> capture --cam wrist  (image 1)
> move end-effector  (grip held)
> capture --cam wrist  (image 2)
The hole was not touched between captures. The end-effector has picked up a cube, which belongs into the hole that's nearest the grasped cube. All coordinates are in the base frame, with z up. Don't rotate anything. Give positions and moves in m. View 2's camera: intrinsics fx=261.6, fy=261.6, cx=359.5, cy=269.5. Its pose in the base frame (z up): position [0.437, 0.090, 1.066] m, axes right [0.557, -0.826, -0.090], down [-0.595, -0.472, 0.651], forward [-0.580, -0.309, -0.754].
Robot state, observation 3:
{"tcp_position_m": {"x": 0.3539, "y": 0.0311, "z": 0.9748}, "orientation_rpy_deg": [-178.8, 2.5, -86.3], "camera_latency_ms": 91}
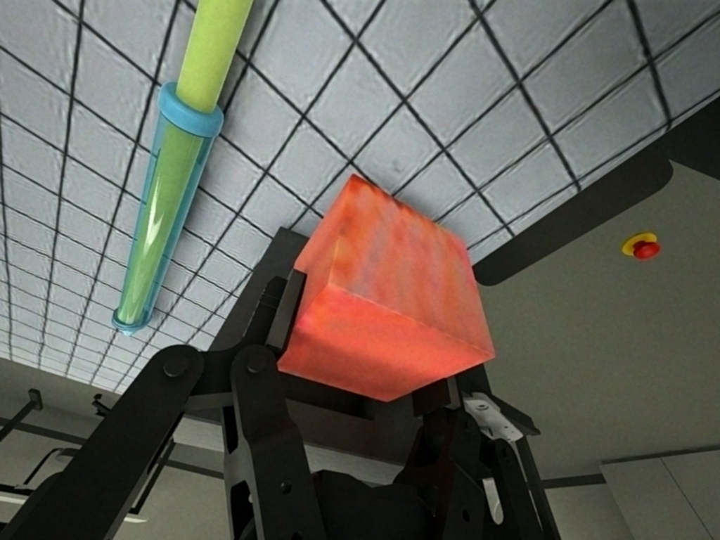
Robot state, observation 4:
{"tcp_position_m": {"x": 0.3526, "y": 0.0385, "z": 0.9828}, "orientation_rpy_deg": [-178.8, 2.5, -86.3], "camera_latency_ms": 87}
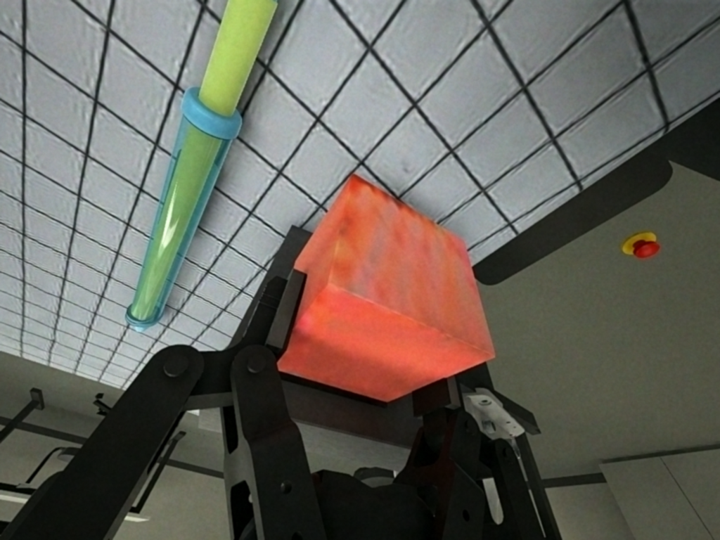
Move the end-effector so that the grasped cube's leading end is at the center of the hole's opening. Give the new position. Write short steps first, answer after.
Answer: Now at {"x": 0.3526, "y": 0.0385, "z": 0.9828}
Move by {"x": -0.0102, "y": -0.0039, "z": -0.0026}
x: 0.3526 - 0.0102 = 0.3424
y: 0.0385 - 0.0039 = 0.0346
z: 0.9828 - 0.0026 = 0.9802
Answer: {"x": 0.3424, "y": 0.0346, "z": 0.9802}
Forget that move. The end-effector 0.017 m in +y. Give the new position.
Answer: {"x": 0.3526, "y": 0.0555, "z": 0.9828}
